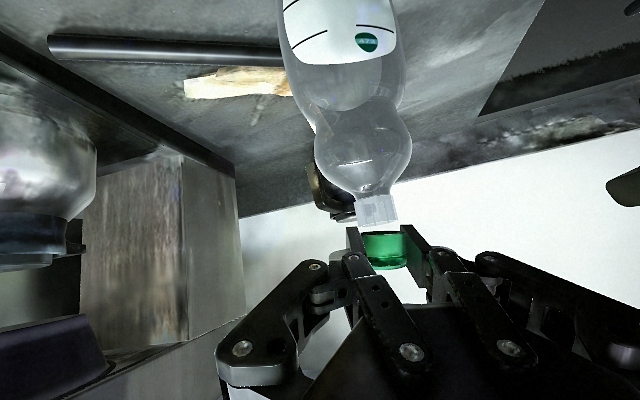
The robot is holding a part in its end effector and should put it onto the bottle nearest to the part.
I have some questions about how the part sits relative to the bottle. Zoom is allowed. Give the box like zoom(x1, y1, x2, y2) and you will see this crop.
zoom(320, 190, 420, 290)
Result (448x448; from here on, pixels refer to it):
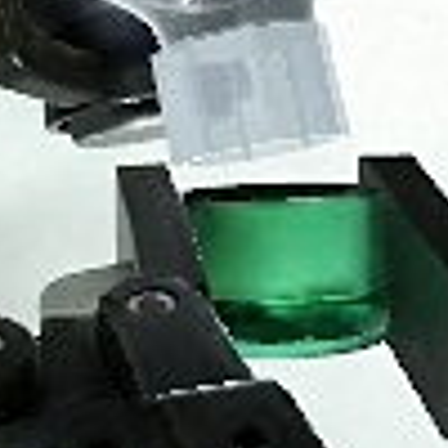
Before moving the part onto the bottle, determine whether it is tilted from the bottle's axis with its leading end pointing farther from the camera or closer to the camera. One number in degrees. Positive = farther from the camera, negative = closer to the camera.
-8
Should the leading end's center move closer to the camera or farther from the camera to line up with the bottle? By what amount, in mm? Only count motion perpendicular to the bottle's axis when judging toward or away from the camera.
Can't tell exactly from this view: probably between 8.0 mm closer and 20.0 mm farther. A closer look or another angle would help.
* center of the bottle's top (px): [261, 152]
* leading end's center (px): [267, 190]
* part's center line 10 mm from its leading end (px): [272, 263]
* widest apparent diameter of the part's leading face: 226 px
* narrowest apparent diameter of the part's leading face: 18 px
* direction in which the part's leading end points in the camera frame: [-0.06, -1.00, 0.05]
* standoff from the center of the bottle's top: 5.5 mm
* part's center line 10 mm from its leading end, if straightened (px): [282, 263]
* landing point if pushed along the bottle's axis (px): [259, 151]
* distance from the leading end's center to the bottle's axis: 1.5 mm
